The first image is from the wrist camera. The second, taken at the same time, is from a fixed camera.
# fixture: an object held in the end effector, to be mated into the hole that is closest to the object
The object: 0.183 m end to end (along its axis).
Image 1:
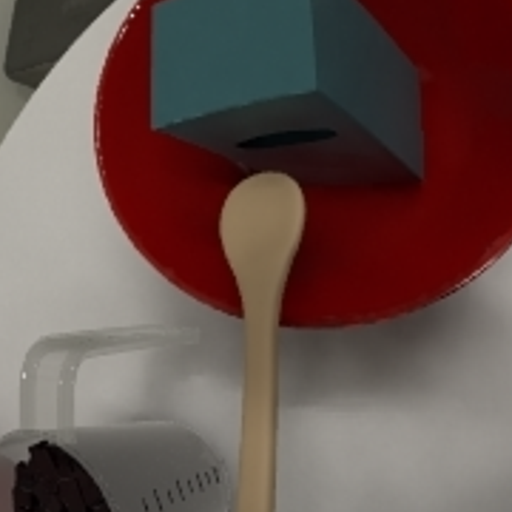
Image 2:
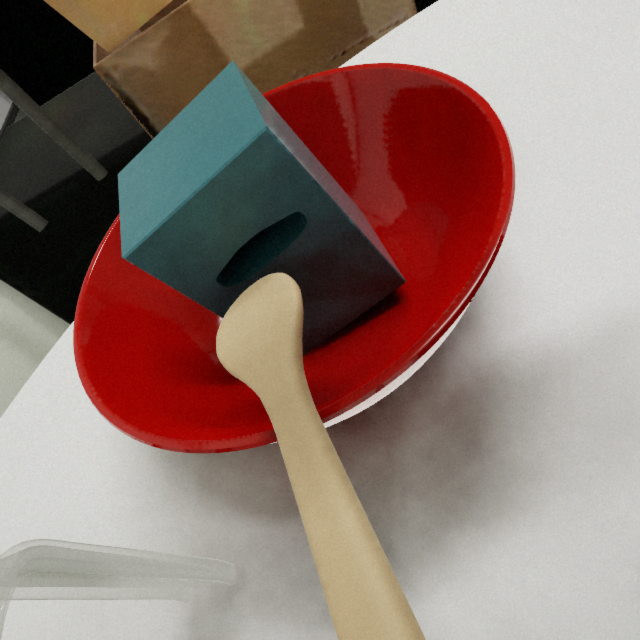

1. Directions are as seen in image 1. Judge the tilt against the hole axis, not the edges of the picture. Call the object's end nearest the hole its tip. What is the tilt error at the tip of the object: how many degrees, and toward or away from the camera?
13° away from the camera
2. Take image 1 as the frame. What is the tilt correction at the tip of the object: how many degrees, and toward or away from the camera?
13° toward the camera
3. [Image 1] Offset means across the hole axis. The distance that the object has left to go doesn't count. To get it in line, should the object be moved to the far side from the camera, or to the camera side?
To the camera side, 6 mm.
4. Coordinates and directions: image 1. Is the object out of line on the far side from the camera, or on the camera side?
On the far side from the camera, 6 mm.
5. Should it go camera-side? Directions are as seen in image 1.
Yes.
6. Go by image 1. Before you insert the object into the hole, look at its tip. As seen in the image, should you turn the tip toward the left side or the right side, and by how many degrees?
The right side, 2 degrees
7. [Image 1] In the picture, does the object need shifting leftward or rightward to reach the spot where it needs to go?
It needs shifting rightward.
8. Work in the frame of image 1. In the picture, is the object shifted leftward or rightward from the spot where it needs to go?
It's shifted leftward.
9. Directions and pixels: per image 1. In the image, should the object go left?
No
